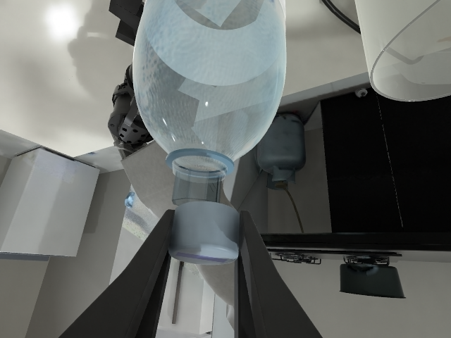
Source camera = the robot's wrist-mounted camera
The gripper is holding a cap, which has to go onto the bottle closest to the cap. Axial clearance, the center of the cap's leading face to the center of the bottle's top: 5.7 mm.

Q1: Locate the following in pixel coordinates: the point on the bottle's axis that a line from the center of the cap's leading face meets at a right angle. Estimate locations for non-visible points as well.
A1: [194, 216]
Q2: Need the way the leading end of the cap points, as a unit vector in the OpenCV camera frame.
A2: [0.04, -0.83, 0.56]
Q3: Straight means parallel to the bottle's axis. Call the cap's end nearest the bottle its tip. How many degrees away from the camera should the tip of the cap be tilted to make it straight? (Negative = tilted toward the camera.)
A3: -13°
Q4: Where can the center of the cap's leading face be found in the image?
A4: [207, 216]
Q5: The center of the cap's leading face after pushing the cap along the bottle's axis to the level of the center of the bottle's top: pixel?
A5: [208, 203]
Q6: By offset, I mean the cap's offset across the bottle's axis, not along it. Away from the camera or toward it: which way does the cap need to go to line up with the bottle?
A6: away
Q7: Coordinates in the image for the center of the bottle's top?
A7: [195, 204]
